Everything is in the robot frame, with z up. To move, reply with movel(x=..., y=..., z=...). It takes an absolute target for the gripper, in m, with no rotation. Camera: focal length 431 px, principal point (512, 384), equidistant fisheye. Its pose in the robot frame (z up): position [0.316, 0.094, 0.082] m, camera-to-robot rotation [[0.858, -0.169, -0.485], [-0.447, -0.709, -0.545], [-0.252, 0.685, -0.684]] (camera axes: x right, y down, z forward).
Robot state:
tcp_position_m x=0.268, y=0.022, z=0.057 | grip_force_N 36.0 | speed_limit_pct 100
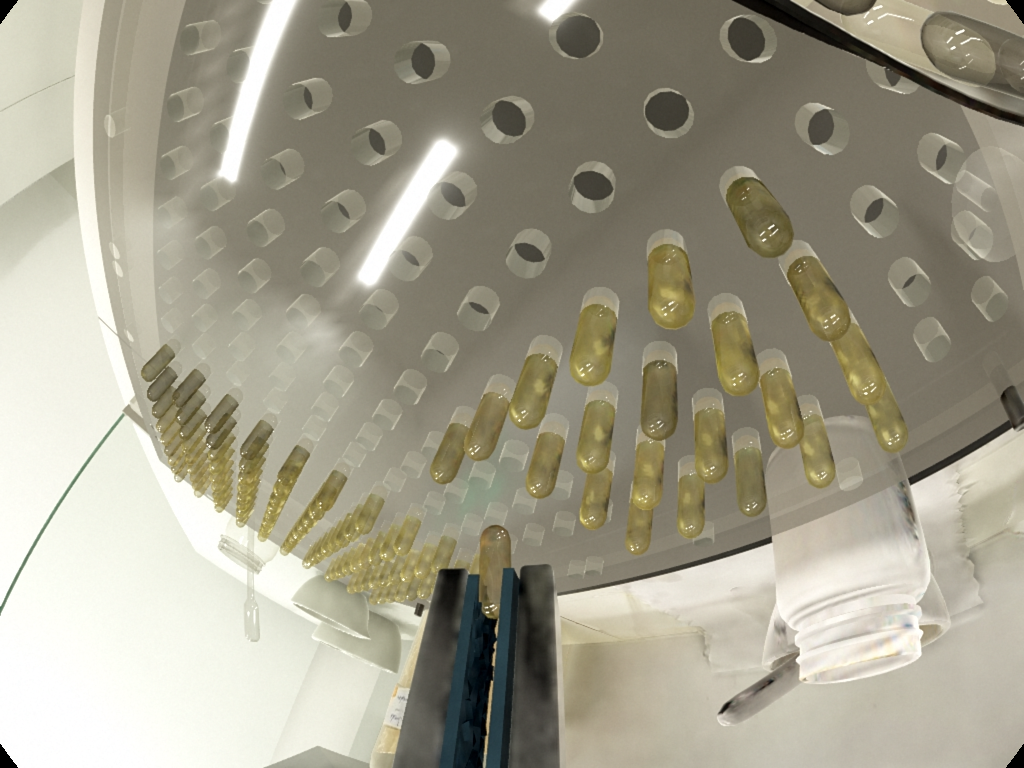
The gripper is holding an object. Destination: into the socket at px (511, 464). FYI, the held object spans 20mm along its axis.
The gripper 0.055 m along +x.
movel(x=0.323, y=0.022, z=0.057)
